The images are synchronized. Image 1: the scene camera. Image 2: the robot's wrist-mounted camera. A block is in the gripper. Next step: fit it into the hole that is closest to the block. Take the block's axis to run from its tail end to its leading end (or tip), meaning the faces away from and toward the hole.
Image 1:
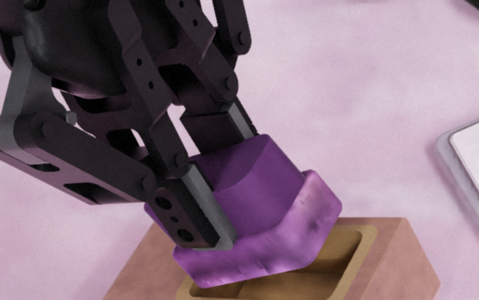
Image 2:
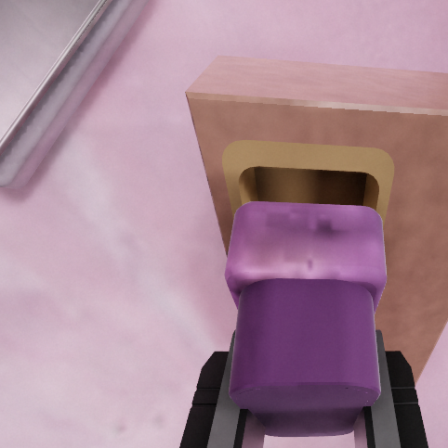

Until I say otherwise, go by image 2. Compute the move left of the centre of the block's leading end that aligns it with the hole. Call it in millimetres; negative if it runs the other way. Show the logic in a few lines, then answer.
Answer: Leading end at (310, 286), hole at (310, 276)
Gap along the axis ≈ 8.8 mm
Pushed straight in, it lands at (310, 267)
Its miss has a component of 0.2 px right
Scale that way ≈ 3.11 px/mm
Offset = 0.2 / 3.11 = 0.1 mm
=> 0.1
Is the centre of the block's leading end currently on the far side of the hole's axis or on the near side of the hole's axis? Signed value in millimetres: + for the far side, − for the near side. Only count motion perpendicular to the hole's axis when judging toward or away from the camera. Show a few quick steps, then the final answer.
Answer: Image 2: leading end at (310, 286), hole at (310, 276)
Image 1: leading end at (271, 248), hole at (274, 264)
Let g be the gap along the axis, d the offset away from image 2's camera, and s the offset to the right in image 2
s ≈ 0.1 mm
In image 2 it looks 3.0 mm out along the axis: 0.64 g + 0.77 d = 3.0
In image 1 it looks 2.2 mm across the axis (right is positive): -0.66 d - 0.75 s = 2.2
Solving: g = 8.8 mm, d = -3.4 mm
=> -3.4
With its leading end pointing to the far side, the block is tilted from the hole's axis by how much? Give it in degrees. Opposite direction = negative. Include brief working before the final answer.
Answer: If it were straight, the block would be seen about 41° from end-on
It's seen about 55° from end-on
Its tail end leans 55 - 41 = 14° to the far side, so its leading end points to the near side
=> -14
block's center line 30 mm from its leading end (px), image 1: (221, 192)
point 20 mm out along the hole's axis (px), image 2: (309, 321)
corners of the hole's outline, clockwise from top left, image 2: (235, 165), (382, 172), (354, 340), (266, 339)
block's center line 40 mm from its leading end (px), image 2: (309, 419)
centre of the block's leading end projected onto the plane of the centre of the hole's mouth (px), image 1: (281, 264)
